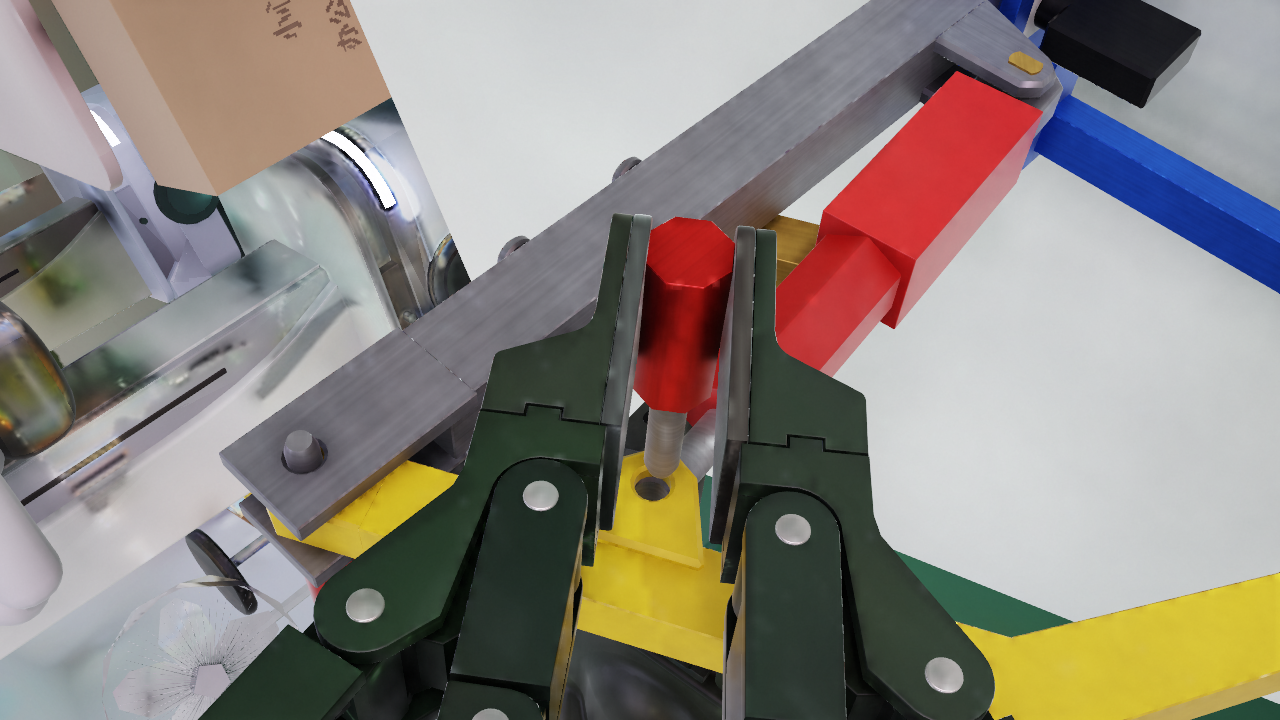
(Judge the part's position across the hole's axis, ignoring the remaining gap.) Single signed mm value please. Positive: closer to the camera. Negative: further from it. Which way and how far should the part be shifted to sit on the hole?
-2.0
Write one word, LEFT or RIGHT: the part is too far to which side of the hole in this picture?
RIGHT
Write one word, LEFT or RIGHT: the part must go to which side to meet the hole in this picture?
LEFT
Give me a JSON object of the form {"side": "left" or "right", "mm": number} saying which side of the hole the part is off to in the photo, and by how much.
{"side": "right", "mm": 1.0}
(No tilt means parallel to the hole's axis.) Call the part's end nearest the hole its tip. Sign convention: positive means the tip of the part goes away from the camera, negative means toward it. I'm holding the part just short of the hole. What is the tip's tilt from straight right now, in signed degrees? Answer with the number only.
4
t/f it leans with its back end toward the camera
true
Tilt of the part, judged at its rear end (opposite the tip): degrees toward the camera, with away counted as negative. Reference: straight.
4°
